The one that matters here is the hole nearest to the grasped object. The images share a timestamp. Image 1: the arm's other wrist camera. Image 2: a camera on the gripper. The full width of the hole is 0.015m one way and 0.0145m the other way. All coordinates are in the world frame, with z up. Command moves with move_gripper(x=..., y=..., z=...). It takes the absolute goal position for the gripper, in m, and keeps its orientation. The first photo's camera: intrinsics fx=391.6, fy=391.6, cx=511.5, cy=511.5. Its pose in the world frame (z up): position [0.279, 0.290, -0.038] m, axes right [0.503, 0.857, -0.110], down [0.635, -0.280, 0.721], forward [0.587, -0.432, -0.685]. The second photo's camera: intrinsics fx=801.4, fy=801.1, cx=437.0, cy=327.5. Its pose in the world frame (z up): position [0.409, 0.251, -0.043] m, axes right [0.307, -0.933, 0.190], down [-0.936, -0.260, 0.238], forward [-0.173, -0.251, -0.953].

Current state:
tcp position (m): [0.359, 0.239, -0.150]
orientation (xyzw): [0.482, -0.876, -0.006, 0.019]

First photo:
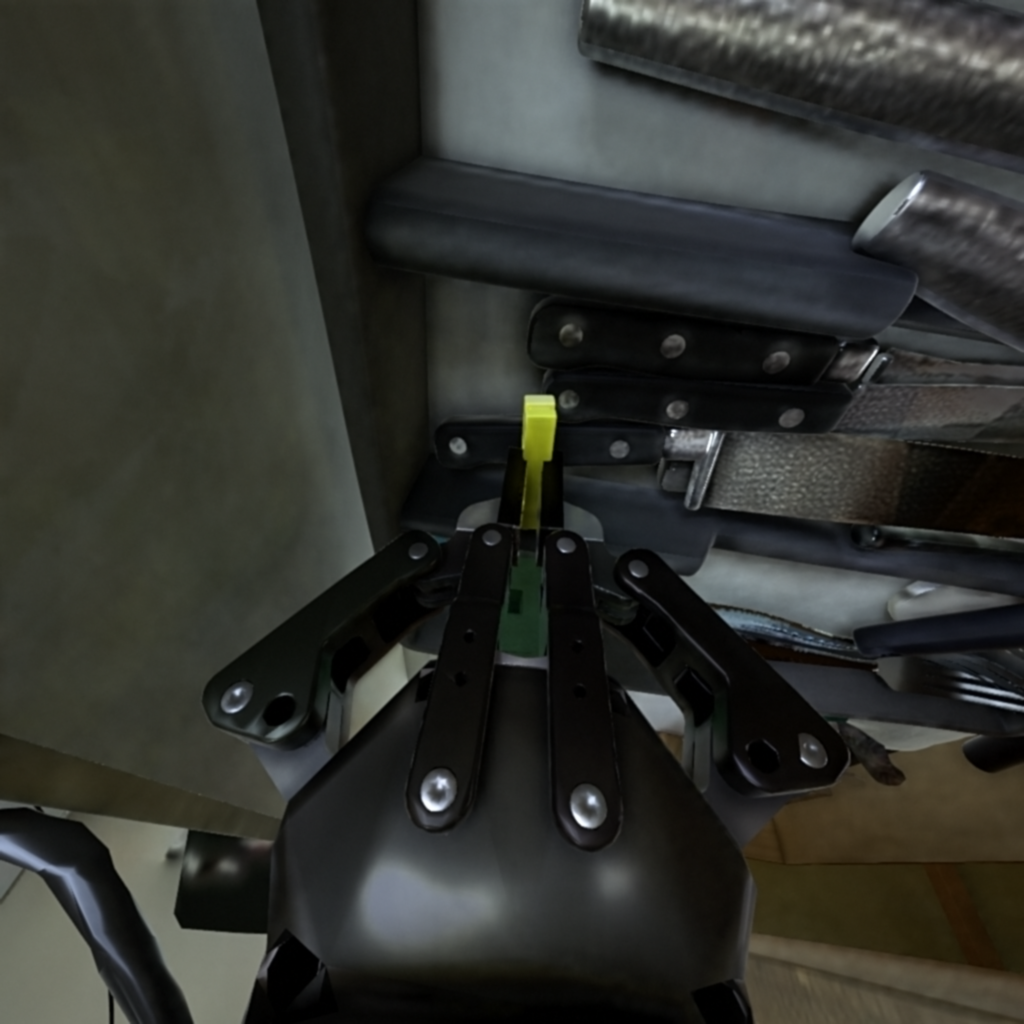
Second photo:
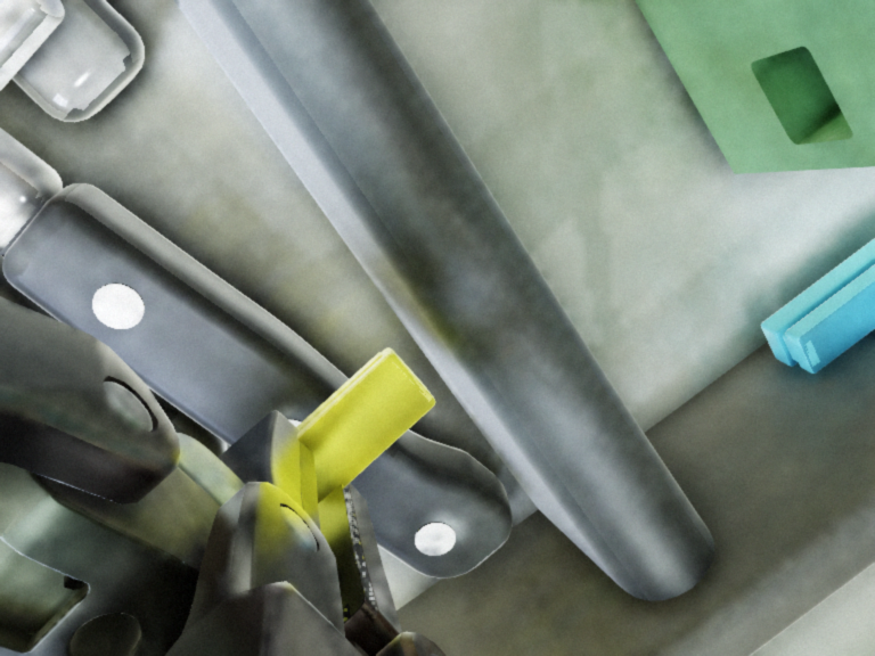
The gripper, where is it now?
[0.359, 0.239, -0.150]
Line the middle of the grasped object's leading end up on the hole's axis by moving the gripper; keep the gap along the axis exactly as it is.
move_gripper(x=0.359, y=0.239, z=-0.150)
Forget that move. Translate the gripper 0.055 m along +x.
move_gripper(x=0.414, y=0.239, z=-0.150)
